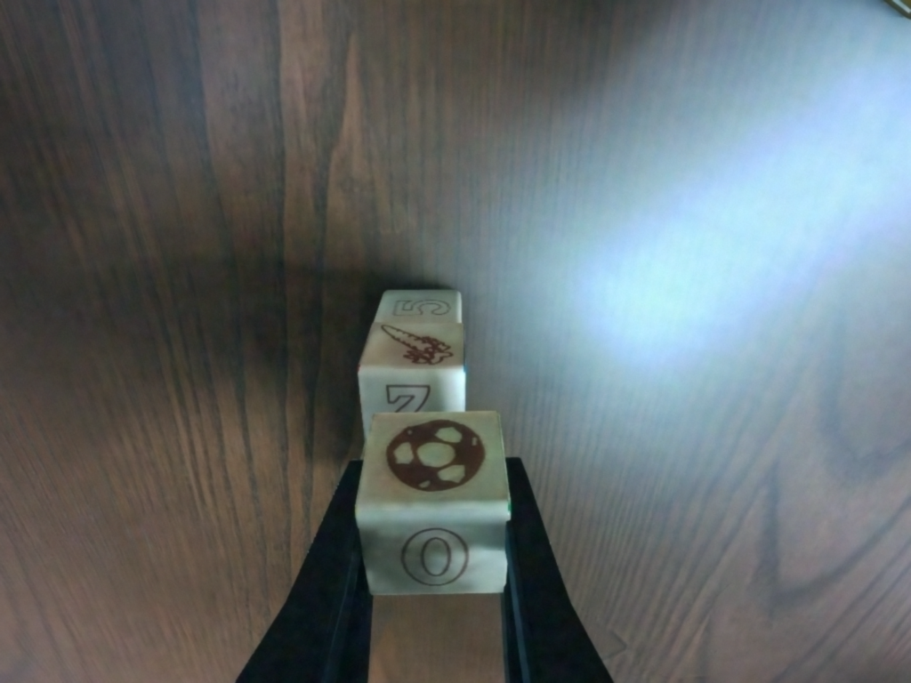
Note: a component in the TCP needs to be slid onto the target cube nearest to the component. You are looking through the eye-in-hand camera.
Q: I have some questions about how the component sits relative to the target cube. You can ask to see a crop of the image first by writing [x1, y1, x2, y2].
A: [320, 280, 610, 570]
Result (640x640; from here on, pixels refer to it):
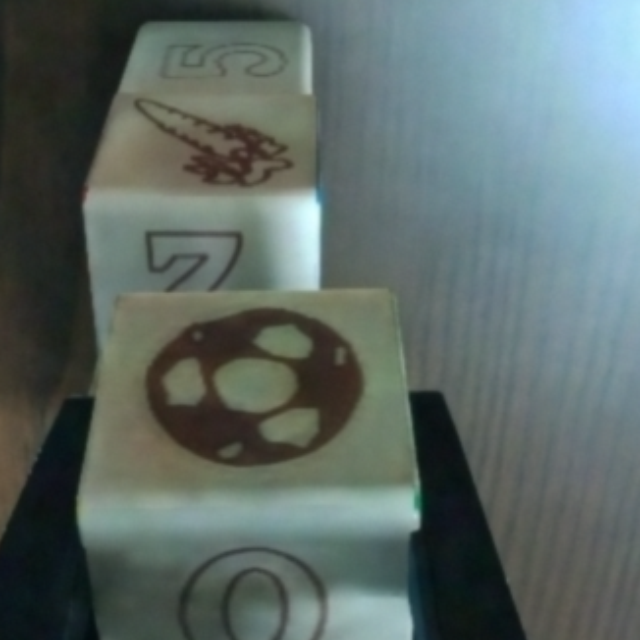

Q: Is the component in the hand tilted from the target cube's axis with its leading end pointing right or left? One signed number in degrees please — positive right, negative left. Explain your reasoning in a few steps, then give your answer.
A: Leading end at (259, 380)
20 mm back along its center line: (256, 524)
If it were straight, that would be at (251, 513)
The difference has a component of 5.7 px right
At about 9.86 px/mm, that's 5.7 / 9.86 = 0.6 mm
Its tail end leans asin(0.6 / 20) = 2° that way, so its leading end points left
Answer: -2

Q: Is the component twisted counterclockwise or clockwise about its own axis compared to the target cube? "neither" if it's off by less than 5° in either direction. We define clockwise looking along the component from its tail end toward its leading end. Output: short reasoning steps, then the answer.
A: Across its leading end, its midline runs from (129, 383) to (389, 378)
Matched to the target cube, that would run from (129, 381) to (389, 380)
So it's rolled about 1° counterclockwise
Answer: neither

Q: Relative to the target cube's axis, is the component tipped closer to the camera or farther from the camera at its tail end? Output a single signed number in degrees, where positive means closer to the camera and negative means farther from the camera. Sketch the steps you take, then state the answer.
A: Leading end at (259, 380)
20 mm back along its center line: (256, 524)
If it were straight, that would be at (251, 513)
The difference has a component of 11.2 px farther from the camera
At about 7.04 px/mm, that's 11.2 / 7.04 = 1.6 mm
Its tail end leans asin(1.6 / 20) = 5° that way, so its leading end points closer to the camera
Answer: -5

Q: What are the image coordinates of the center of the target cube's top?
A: (204, 291)

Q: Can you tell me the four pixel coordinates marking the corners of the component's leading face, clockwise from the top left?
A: (116, 285), (393, 280), (385, 464), (141, 469)

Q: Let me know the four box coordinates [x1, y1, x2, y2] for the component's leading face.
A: [116, 280, 393, 469]

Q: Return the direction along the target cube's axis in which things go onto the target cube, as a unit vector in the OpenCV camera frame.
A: [0.01, -0.48, 0.88]

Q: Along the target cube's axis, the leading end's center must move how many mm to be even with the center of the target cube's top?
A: 17.1 mm

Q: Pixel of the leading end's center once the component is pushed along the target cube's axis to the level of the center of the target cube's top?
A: (264, 292)

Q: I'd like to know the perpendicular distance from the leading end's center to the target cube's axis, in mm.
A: 7.8
